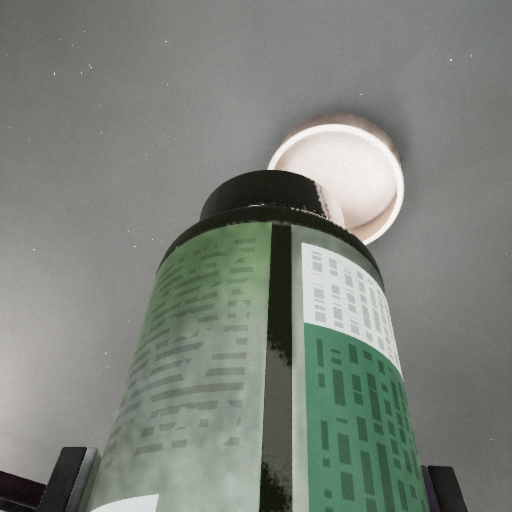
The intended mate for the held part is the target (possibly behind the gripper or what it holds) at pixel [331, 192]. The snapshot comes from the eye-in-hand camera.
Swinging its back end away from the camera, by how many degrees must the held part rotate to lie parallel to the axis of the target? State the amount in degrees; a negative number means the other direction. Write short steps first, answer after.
If it were straight, the held part would be seen about 31° from end-on
It's seen about 42° from end-on
Its back end leans 42 - 31 = 11° farther from the camera, so its leading end points closer to the camera
=> -11
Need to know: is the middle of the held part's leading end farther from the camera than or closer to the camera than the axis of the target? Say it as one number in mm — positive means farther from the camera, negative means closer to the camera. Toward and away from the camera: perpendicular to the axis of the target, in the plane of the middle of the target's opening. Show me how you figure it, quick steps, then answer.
Leading end at (271, 229), target at (331, 192)
Gap along the axis ≈ 33.3 mm
Pushed straight in, it lands at (287, 189)
Its miss has a component of 7.8 px farther from the camera
Scale that way ≈ 2.34 px/mm
Offset = 7.8 / 2.34 = 3.3 mm
=> 3.3
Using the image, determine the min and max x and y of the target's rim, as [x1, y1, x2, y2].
[269, 130, 397, 246]
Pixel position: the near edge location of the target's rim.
(350, 131)
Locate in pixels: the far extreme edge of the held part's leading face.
(258, 276)
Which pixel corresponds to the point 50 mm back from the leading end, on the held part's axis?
(265, 362)
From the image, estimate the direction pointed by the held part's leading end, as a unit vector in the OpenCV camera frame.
[0.06, -0.71, 0.70]
